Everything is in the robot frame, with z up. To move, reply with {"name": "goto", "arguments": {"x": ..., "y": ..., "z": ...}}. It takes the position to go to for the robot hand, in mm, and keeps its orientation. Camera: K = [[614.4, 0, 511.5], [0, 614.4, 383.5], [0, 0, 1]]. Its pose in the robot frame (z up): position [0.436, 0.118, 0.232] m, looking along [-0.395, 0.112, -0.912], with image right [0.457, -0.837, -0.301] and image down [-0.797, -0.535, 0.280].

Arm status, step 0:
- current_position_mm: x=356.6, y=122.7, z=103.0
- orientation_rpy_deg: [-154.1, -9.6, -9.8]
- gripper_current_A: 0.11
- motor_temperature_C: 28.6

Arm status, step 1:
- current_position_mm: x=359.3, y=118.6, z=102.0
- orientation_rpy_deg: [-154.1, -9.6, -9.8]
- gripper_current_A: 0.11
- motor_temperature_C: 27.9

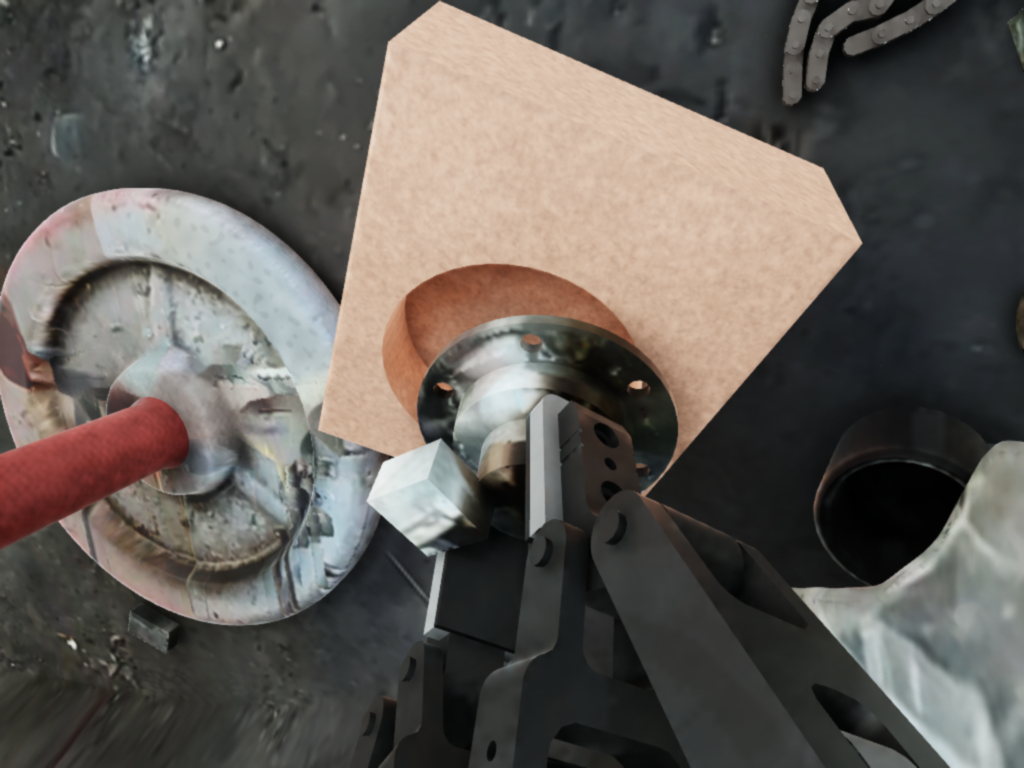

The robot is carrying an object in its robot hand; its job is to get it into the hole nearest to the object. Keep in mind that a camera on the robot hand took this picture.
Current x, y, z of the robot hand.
x=359.3, y=118.6, z=102.0
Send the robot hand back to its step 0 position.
{"name": "goto", "arguments": {"x": 356.6, "y": 122.7, "z": 103.0}}
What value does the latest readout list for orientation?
[-154.1, -9.6, -9.8]
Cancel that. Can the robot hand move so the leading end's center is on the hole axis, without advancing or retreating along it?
{"name": "goto", "arguments": {"x": 358.5, "y": 130.9, "z": 105.8}}
